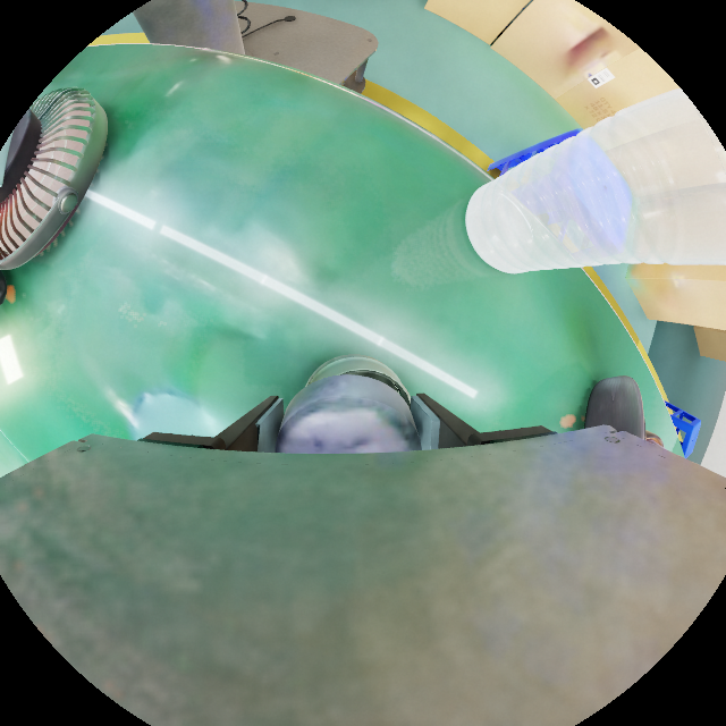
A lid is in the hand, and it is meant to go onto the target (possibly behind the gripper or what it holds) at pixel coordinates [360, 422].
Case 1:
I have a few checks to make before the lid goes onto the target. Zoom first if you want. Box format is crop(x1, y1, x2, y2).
crop(180, 320, 470, 610)
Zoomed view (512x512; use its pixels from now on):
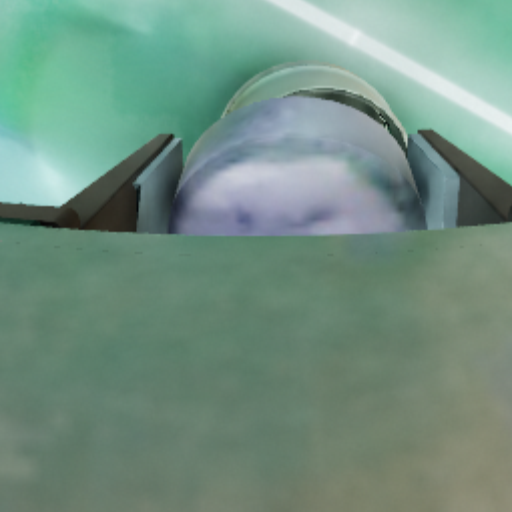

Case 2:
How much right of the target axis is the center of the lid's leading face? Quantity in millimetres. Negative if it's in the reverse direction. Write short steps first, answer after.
Leading end at (296, 199), target at (319, 180)
Gap along the axis ≈ 12.8 mm
Pushed straight on, it lands at (291, 181)
Its miss has a component of 26.8 px left
Scale that way ≈ 3.44 px/mm
Offset = 26.8 / 3.44 = 7.8 mm
Answer: -7.8

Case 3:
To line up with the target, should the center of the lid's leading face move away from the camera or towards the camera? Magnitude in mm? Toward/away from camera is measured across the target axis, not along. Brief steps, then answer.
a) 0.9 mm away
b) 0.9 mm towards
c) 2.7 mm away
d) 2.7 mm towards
Leading end at (296, 199), target at (319, 180)
Gap along the axis ≈ 12.8 mm
Pushed straight on, it lands at (291, 181)
Its miss has a component of 8.4 px towards the camera
Scale that way ≈ 3.13 px/mm
Offset = 8.4 / 3.13 = 2.7 mm
Answer: c

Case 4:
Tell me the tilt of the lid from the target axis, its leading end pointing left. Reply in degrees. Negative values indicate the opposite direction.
-11

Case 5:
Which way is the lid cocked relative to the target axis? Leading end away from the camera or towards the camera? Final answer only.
Towards
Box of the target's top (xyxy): [219, 84, 413, 265]
